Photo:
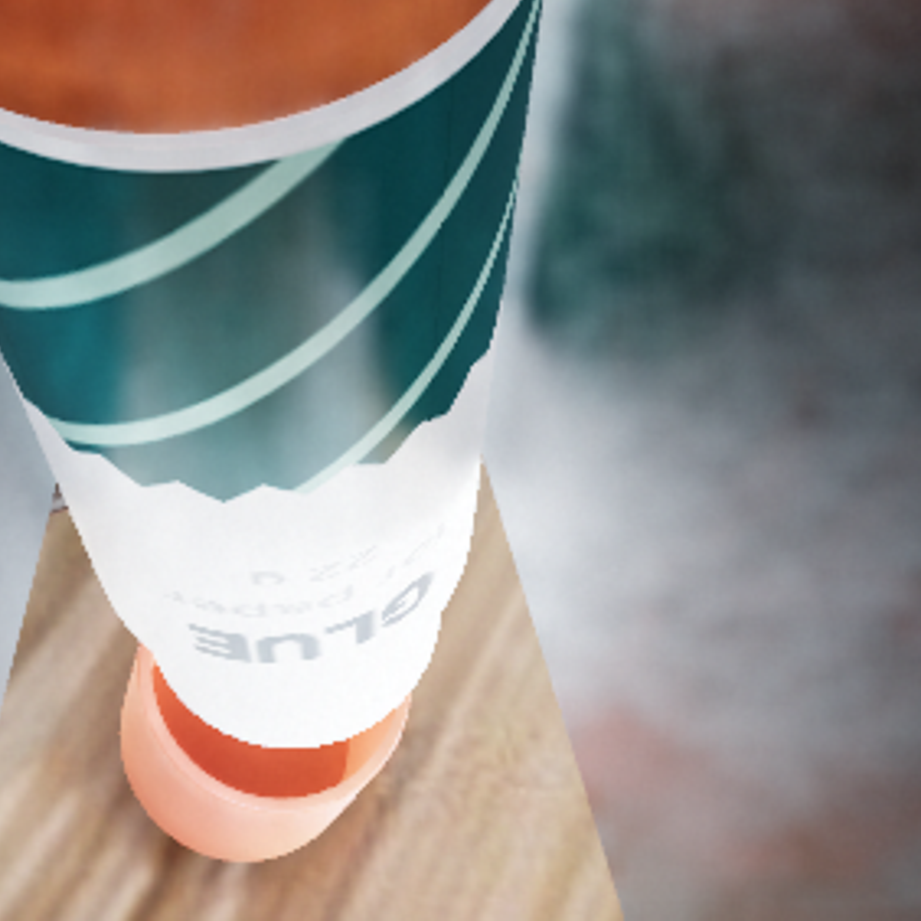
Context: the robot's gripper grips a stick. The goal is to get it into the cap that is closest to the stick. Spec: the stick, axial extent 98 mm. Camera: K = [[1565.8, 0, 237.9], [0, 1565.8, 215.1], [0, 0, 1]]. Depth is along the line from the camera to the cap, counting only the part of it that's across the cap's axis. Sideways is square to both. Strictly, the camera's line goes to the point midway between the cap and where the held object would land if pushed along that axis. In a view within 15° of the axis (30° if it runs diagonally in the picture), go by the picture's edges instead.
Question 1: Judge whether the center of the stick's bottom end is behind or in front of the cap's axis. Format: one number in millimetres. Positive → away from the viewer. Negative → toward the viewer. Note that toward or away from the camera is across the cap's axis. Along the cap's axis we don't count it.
-4
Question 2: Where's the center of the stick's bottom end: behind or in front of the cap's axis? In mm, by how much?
4 mm in front
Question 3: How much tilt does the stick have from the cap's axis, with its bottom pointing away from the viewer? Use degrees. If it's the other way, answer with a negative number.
+6
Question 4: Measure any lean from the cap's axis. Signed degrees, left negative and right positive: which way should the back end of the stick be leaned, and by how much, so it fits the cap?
+11°
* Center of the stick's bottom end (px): (291, 596)
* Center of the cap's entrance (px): (276, 668)
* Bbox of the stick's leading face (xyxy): [145, 460, 440, 746]
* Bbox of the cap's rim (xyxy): [150, 547, 398, 799]
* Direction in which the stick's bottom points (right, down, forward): [0.08, 0.54, 0.84]
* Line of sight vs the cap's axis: 19°
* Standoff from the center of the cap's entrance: 29 mm
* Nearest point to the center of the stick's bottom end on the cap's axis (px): (335, 560)
